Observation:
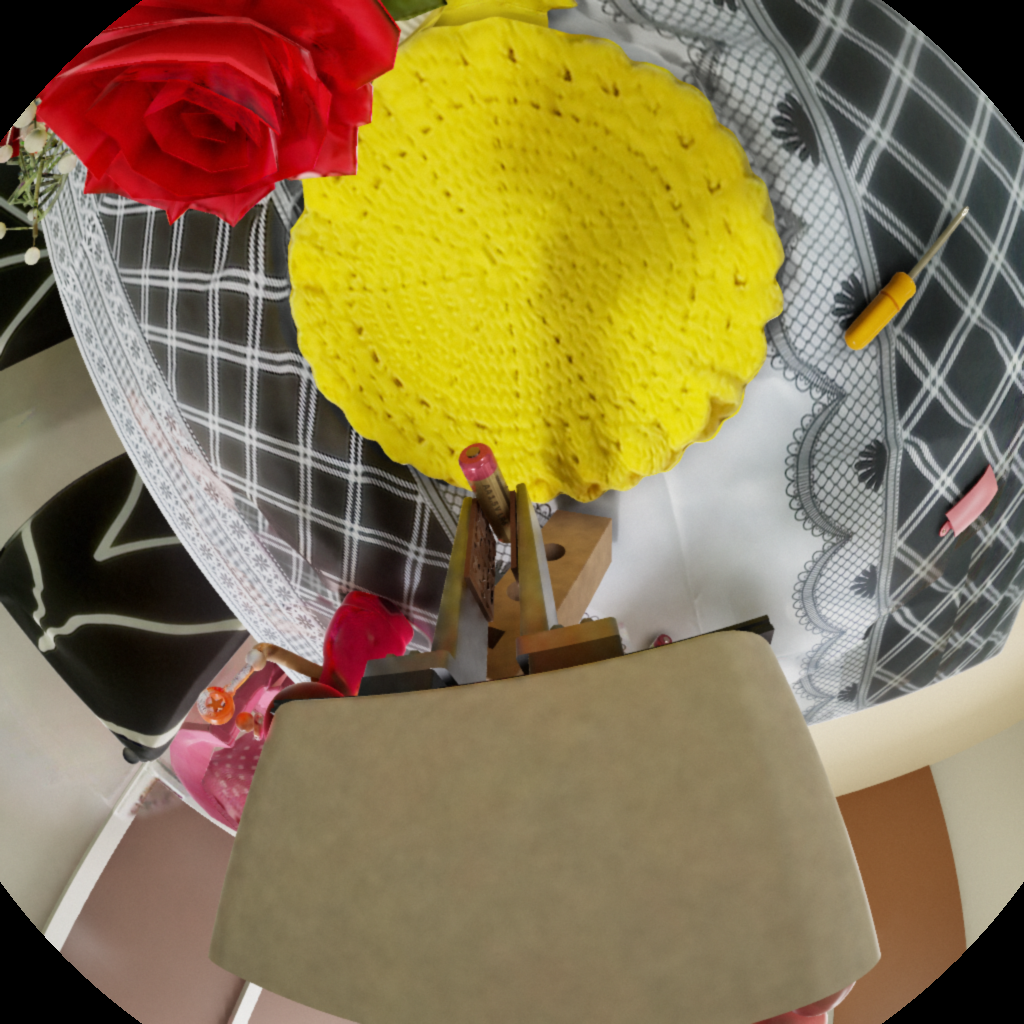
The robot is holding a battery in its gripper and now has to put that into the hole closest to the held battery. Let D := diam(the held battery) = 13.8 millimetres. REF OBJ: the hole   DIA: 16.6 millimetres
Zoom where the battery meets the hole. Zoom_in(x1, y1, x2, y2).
zoom_in(370, 430, 630, 690)
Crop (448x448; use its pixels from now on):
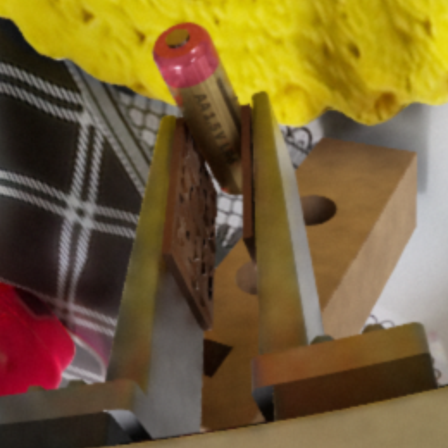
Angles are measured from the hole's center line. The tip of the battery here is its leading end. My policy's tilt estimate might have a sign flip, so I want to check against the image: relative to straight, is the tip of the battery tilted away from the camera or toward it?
The tip is tilted away from the camera.
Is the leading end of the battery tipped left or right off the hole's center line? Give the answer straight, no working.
right
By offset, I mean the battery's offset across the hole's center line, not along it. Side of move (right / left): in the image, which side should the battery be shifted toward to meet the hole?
Right
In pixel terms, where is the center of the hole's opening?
(263, 275)
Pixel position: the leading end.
(243, 176)
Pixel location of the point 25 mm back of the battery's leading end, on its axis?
(213, 112)
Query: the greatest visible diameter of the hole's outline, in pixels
57
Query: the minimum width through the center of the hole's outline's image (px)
37
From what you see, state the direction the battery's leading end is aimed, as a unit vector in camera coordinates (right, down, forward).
[0.29, 0.64, 0.71]
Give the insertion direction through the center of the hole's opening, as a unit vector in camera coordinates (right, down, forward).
[0.12, 0.86, 0.50]
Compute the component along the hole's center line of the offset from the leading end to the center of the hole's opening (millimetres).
35.6
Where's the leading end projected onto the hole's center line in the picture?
(249, 174)
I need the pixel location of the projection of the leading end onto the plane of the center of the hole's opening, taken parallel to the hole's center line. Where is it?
(257, 278)
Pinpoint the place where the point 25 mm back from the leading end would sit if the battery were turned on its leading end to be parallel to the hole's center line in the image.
(231, 91)
